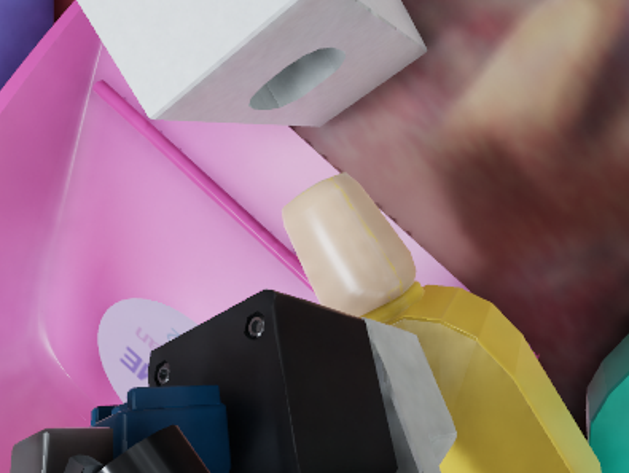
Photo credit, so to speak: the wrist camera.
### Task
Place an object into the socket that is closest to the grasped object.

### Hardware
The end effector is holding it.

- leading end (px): (312, 187)
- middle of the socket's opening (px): (298, 80)
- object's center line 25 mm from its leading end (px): (360, 268)
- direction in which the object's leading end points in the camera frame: [-0.50, -0.85, -0.14]
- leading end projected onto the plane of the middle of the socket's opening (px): (259, 96)
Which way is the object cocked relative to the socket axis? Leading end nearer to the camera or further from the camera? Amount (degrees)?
1° nearer
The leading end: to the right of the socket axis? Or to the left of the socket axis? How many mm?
11.0 mm left
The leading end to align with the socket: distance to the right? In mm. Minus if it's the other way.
11.0
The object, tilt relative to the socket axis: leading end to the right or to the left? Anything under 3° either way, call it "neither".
neither
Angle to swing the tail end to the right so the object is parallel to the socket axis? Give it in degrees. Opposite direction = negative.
-1
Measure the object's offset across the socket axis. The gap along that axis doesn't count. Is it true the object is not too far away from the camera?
Yes
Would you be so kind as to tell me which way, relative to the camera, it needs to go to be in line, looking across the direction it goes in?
Away from the camera
